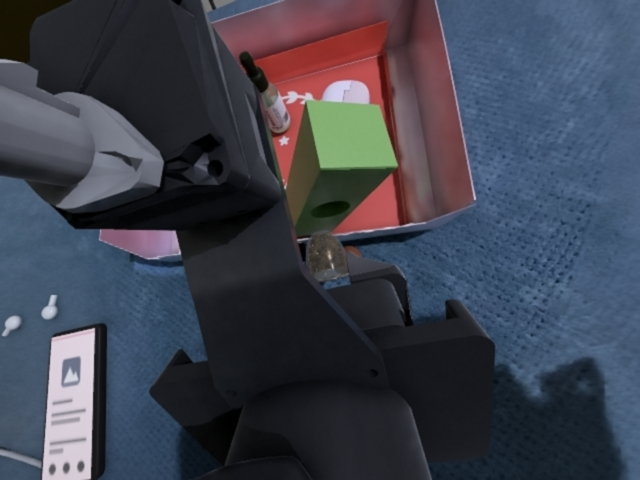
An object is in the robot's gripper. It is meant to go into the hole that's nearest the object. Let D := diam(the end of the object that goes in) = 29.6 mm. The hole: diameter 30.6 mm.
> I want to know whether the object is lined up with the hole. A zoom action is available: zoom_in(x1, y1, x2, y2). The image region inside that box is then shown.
zoom_in(260, 140, 390, 270)
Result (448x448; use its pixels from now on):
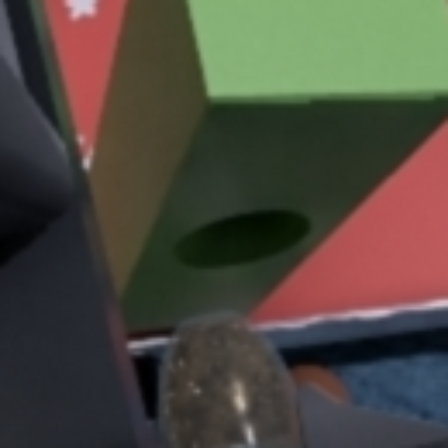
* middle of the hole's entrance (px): (242, 241)
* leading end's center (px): (207, 318)
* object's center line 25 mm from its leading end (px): (233, 433)
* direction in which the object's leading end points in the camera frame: [-0.22, -0.97, 0.12]
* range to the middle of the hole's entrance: 16.6 cm
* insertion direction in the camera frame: [-0.19, -0.96, 0.22]
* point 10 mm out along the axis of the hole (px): (251, 284)
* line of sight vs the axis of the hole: 70 degrees
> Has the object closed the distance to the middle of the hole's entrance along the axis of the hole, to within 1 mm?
no
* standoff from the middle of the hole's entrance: 15.3 mm
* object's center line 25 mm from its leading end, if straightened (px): (230, 433)
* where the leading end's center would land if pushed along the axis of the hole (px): (193, 251)
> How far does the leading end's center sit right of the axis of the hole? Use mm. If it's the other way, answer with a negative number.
-10.6
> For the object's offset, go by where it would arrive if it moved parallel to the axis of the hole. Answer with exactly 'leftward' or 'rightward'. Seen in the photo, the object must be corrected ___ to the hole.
rightward
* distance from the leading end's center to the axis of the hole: 10.6 mm
